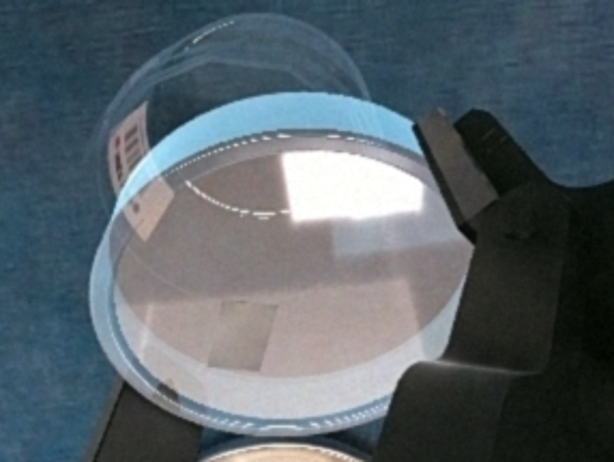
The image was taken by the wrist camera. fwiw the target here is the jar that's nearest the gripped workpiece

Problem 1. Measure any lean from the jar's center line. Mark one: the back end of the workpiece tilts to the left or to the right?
right
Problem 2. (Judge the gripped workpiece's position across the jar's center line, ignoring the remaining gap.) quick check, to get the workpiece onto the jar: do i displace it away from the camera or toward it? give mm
toward the camera, 2 mm
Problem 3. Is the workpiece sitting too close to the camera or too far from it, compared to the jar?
Too far
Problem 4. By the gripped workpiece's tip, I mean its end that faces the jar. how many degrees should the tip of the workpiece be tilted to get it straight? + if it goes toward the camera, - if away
-10°
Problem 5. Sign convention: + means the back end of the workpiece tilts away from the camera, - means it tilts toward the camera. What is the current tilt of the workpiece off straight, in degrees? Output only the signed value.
+10
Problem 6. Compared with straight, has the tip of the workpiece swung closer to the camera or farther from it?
closer
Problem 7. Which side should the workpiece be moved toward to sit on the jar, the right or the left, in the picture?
left
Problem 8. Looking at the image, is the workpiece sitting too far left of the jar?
No
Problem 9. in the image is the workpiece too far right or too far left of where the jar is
too far right
